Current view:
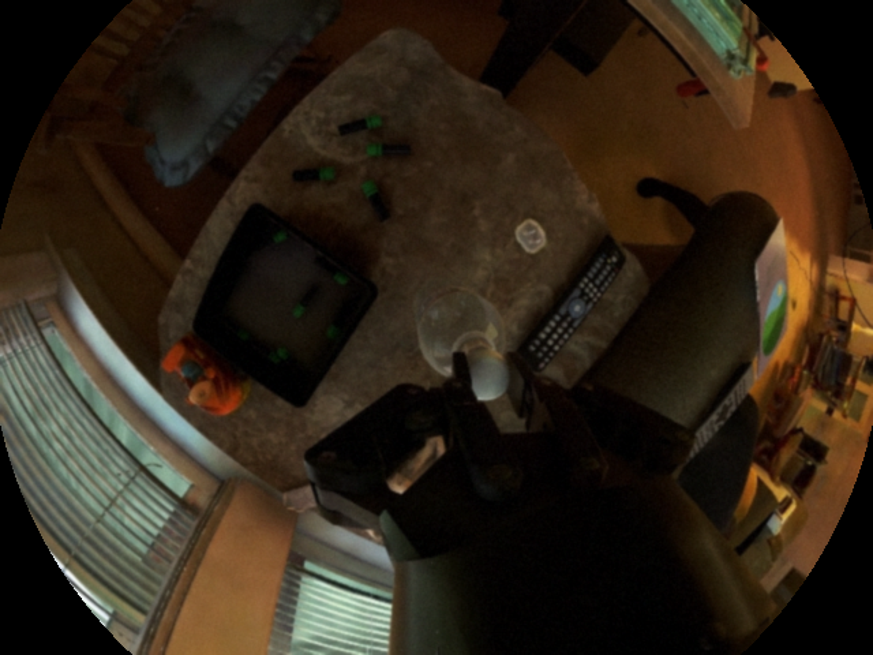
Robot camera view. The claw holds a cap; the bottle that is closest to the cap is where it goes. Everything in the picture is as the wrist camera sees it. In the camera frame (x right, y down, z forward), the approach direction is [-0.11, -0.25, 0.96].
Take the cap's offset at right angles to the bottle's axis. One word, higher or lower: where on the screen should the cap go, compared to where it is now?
higher
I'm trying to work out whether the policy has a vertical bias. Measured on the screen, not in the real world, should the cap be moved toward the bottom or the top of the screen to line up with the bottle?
Top
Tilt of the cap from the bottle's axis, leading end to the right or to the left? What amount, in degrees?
Right, 6 degrees
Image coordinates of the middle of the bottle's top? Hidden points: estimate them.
x=479, y=360
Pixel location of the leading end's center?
x=484, y=372
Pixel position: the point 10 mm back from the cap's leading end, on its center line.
x=487, y=378
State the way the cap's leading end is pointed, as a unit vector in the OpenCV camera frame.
[-0.01, -0.22, 0.98]
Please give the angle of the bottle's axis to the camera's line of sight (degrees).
25 degrees
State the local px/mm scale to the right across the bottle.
1.7
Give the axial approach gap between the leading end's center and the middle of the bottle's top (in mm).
9.4 mm
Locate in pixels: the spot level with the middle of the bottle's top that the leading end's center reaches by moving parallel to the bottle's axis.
x=480, y=365
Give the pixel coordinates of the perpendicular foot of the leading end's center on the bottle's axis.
x=483, y=366
